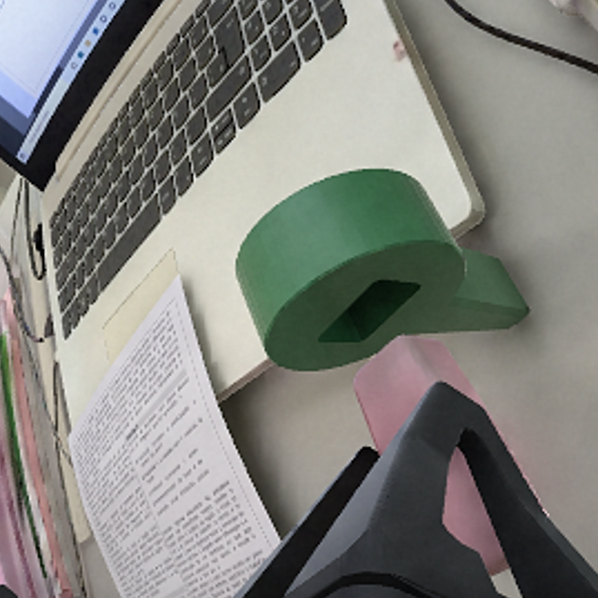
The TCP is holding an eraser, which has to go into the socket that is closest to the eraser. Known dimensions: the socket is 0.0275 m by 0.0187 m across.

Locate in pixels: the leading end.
[393, 355]

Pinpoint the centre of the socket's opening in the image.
[369, 313]

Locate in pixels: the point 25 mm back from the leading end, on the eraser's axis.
[436, 438]

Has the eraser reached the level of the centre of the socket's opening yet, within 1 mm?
no

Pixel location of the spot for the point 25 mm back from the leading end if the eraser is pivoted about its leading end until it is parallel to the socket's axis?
[436, 440]

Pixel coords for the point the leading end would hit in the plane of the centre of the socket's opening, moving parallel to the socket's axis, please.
[371, 312]

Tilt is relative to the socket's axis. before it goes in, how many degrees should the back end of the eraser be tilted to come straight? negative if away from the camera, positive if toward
-5°

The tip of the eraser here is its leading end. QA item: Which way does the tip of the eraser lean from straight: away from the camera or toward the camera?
The tip leans 5° away from the camera.
